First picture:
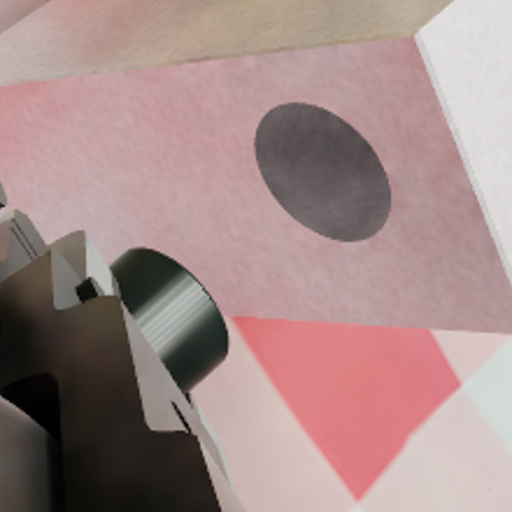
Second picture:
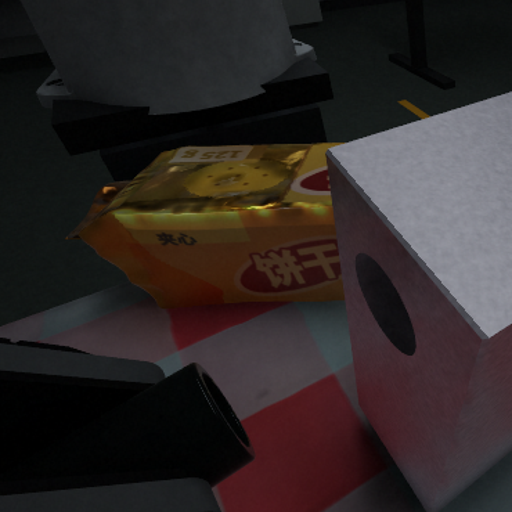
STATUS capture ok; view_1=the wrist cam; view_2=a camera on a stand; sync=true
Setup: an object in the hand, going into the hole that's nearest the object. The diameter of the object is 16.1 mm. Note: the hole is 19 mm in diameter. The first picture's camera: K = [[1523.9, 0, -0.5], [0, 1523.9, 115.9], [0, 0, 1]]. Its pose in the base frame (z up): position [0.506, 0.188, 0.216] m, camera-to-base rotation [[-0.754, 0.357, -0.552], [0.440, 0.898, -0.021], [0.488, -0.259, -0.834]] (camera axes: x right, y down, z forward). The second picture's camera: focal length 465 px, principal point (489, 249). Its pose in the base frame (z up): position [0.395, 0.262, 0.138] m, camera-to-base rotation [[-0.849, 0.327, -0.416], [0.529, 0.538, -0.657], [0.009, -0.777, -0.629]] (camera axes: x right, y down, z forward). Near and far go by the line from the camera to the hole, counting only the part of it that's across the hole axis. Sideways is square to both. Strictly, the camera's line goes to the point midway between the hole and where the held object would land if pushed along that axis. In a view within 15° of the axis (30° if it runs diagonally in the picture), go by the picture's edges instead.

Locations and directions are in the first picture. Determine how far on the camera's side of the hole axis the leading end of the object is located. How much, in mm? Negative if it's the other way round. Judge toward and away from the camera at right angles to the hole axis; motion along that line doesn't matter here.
-3

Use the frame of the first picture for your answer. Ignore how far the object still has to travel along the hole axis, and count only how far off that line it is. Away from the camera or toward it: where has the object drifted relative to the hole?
Away from it

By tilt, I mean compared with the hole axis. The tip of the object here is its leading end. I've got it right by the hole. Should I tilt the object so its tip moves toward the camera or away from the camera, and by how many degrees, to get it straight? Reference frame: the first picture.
Tip away from the camera, 4°

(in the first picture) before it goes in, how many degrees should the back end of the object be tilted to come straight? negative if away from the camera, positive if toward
+4°
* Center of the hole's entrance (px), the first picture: (320, 173)
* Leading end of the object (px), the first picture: (173, 306)
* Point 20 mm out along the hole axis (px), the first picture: (218, 263)
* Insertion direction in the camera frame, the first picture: [0.68, -0.48, 0.55]
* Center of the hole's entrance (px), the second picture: (384, 304)
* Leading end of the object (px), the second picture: (226, 409)
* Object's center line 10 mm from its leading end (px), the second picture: (148, 457)
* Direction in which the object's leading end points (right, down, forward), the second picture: [0.75, -0.47, 0.47]
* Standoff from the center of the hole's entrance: 26 mm
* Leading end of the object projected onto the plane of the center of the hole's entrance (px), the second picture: (389, 320)
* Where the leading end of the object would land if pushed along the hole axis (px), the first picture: (309, 185)

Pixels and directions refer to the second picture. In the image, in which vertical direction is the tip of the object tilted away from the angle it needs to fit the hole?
Up

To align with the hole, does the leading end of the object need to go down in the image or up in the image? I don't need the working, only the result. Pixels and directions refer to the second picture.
Up

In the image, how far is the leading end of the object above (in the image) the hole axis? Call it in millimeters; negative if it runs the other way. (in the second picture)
-3
